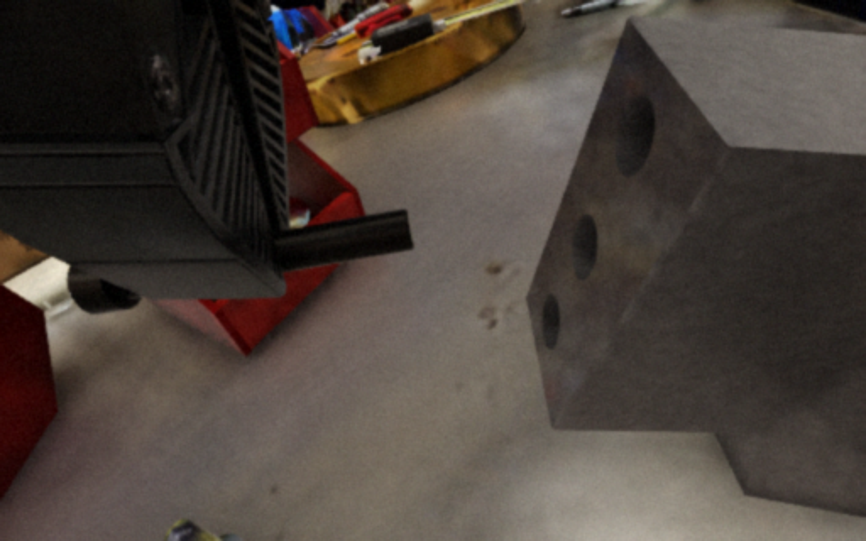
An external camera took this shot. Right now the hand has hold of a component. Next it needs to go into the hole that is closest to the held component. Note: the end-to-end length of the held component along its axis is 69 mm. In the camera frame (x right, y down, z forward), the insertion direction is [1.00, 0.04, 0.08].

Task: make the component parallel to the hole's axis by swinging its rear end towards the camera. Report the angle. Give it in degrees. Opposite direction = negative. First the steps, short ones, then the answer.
If it were straight, the component would be seen about 88° from end-on
It's seen about 95° from end-on
Its rear end leans 95 - 88 = 7° away from the camera, so its leading end points towards the camera
Answer: 7

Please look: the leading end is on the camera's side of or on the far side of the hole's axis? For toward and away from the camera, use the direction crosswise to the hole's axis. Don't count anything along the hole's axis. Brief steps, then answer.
Leading end at (411, 228), hole at (583, 247)
Gap along the axis ≈ 34.2 mm
Pushed straight in, it lands at (577, 236)
Its miss has a component of 6.9 px away from the camera
Scale that way ≈ 1.9 px/mm
Offset = 6.9 / 1.9 = 3.6 mm
Answer: Far side

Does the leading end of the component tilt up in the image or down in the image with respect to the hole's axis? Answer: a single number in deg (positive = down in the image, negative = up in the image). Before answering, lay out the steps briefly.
Leading end at (411, 228)
50 mm back along its center line: (174, 270)
If it were straight, that would be at (151, 216)
The difference has a component of 54.6 px down in the image
At about 5.01 px/mm, that's 54.6 / 5.01 = 10.9 mm
Its rear end leans asin(10.9 / 50) = 13° that way, so its leading end points up in the image
Answer: -13

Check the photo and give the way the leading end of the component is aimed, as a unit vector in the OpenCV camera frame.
[0.98, -0.17, -0.07]
